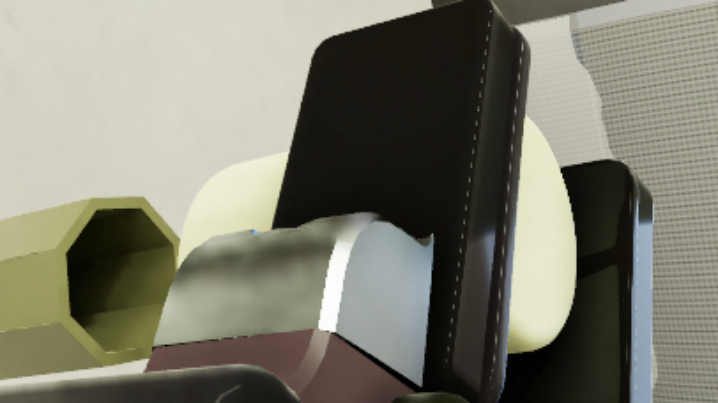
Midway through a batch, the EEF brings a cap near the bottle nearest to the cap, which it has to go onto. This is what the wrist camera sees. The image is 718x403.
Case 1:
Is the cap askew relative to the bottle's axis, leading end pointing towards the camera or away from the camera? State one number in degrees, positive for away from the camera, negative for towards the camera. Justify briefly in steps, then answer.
Leading end at (250, 272)
30 mm back along its center line: (483, 229)
If it were straight, that would be at (476, 234)
The difference has a component of 8.1 px away from the camera
At about 5.04 px/mm, that's 8.1 / 5.04 = 1.6 mm
Its back end leans asin(1.6 / 30) = 3° that way, so its leading end points towards the camera
Answer: -3

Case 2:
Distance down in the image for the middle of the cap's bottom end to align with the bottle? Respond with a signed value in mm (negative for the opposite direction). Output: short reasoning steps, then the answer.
Leading end at (250, 272), bottle at (125, 278)
Gap along the axis ≈ 17.6 mm
Pushed straight on, it lands at (141, 291)
Its miss has a component of 15.3 px down in the image
Scale that way ≈ 8.49 px/mm
Offset = 15.3 / 8.49 = 1.8 mm
Answer: -1.8

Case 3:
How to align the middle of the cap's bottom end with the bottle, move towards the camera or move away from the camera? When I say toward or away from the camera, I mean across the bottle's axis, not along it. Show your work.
Leading end at (250, 272), bottle at (125, 278)
Gap along the axis ≈ 17.6 mm
Pushed straight on, it lands at (141, 291)
Its miss has a component of 14.7 px away from the camera
Scale that way ≈ 6.47 px/mm
Offset = 14.7 / 6.47 = 2.3 mm
Answer: Towards

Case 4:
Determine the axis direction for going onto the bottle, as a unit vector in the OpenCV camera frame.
[-0.83, 0.24, 0.50]

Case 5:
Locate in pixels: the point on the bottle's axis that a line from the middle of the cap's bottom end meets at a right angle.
(234, 259)
